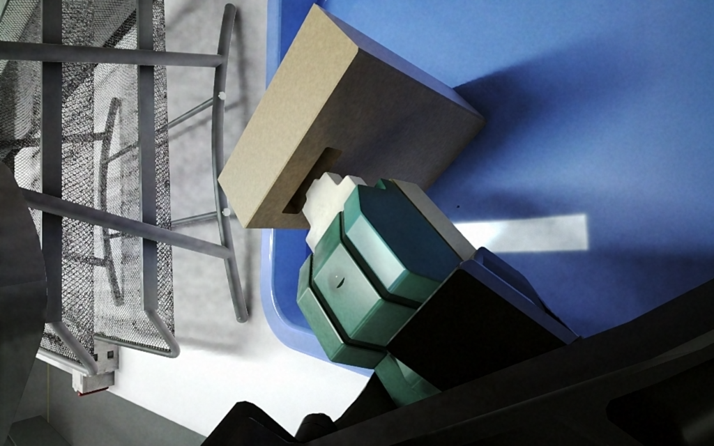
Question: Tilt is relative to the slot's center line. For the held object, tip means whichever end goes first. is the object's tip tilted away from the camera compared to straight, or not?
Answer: yes

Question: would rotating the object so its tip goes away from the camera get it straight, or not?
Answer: no

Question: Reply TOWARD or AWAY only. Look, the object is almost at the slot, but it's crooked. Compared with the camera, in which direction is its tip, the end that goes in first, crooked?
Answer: AWAY

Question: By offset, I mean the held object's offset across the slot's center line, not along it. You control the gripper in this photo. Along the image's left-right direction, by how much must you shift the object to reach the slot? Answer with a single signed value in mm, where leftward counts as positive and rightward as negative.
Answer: +0.8 mm

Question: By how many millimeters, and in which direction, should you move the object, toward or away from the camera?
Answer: 2.9 mm toward the camera

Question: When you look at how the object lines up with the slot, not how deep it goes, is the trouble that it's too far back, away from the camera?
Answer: Yes
